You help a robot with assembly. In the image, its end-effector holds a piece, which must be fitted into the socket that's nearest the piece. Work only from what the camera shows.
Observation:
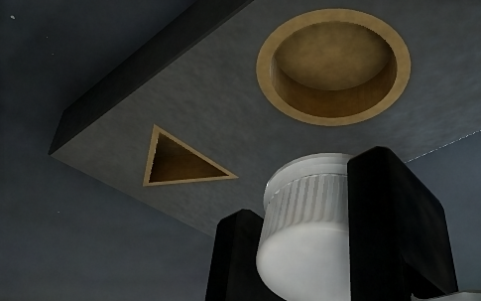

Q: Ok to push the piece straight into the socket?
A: Not yet. Tilt the piece's rear end 5 degrees right and 10 degrees to the far side, pivoting on its leading end. Move the piece 1.6 mm to the far side. Then guide it straight in.
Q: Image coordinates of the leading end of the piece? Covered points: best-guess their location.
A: (335, 204)
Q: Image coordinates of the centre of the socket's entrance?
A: (333, 74)
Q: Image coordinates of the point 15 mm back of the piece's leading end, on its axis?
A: (329, 269)
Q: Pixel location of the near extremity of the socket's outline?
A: (332, 21)
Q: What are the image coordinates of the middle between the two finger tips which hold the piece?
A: (329, 208)
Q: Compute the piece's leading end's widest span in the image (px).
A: 143 px
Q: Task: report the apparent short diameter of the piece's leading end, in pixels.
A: 96 px
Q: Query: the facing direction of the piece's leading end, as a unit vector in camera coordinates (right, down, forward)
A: [0.09, -0.73, 0.68]
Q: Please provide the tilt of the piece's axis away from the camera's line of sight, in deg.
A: 48 degrees
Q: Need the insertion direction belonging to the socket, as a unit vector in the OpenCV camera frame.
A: [0.00, -0.84, 0.55]
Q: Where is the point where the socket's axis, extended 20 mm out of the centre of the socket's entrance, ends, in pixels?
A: (334, 140)
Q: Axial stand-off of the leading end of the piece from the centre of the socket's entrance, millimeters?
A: 37.1 mm
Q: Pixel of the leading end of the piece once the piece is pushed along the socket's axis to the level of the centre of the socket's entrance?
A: (332, 69)
